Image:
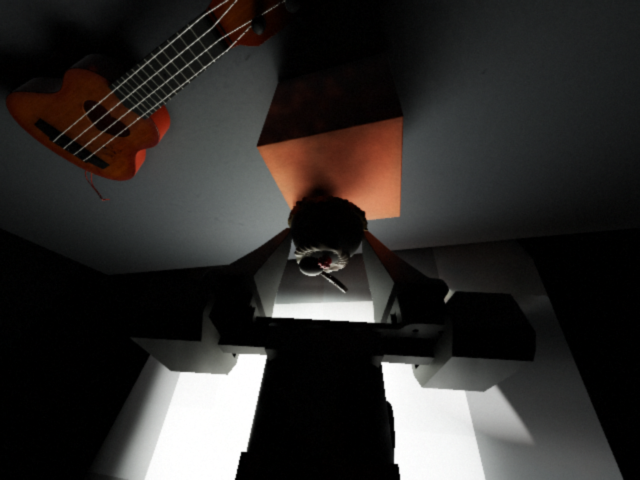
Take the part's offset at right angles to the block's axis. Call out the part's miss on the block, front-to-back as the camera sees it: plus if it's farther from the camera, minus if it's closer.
+15 mm
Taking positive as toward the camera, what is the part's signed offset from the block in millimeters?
-15 mm
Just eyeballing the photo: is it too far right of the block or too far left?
It's too far left.
